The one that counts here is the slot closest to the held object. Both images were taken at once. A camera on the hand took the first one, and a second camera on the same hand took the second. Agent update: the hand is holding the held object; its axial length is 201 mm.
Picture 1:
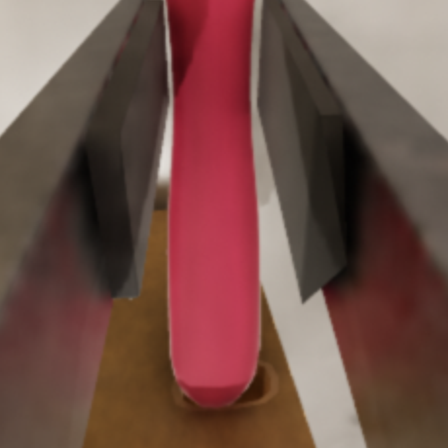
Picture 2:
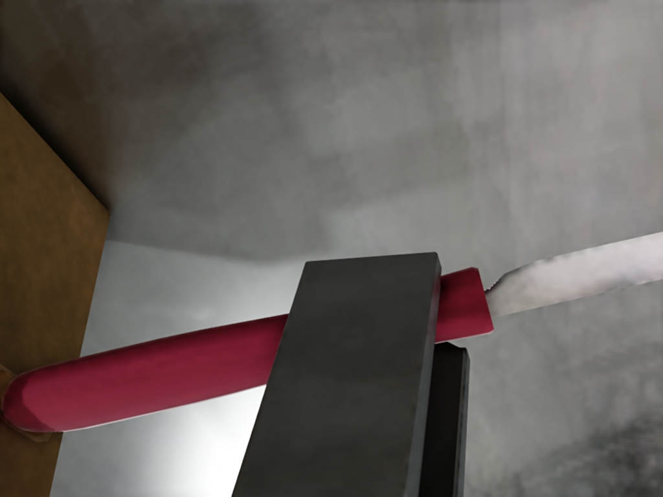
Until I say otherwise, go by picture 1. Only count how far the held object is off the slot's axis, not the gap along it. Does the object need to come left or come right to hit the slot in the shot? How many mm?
Right, 2.3 mm
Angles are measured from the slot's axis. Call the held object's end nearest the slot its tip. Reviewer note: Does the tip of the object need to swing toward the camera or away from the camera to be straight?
The tip needs to swing 4° away from the camera.
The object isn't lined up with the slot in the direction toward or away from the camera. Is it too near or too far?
Too near
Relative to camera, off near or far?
Near
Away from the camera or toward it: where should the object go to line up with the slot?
Away from it
